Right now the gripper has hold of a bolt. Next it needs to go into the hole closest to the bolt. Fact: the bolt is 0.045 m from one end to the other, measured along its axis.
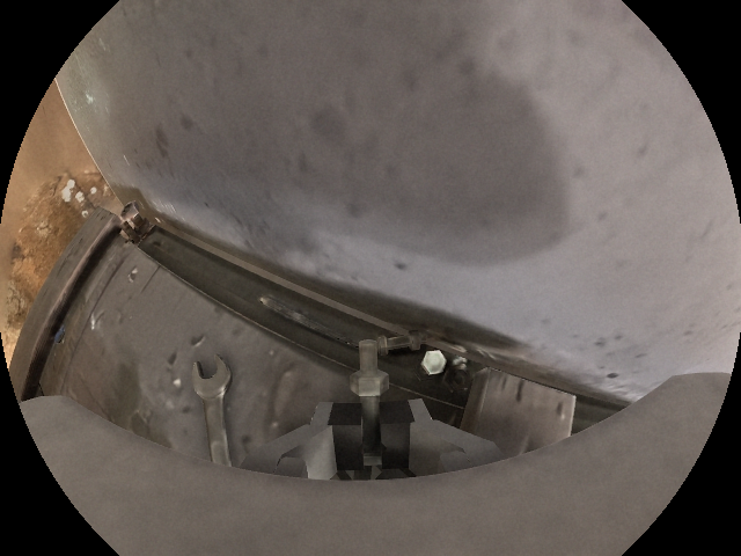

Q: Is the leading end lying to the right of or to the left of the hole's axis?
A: Right
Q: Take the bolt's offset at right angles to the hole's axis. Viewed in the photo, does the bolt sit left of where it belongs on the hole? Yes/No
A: No
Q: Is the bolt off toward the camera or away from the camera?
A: away from the camera
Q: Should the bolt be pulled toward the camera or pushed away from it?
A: pulled
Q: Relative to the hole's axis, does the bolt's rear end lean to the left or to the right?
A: Left
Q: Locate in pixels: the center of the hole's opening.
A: (363, 471)
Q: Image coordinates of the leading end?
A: (372, 457)
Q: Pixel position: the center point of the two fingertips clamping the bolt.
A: (370, 417)
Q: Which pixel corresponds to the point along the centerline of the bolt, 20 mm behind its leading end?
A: (370, 411)
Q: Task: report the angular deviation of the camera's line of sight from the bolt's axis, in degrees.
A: 53 degrees
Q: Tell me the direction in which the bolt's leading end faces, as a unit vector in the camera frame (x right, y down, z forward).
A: [0.03, 1.00, -0.06]
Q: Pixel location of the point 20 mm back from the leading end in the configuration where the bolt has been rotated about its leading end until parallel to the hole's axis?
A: (376, 411)
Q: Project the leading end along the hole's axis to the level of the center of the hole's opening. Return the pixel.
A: (371, 466)
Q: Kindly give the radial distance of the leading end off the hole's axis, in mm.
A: 4.4 mm
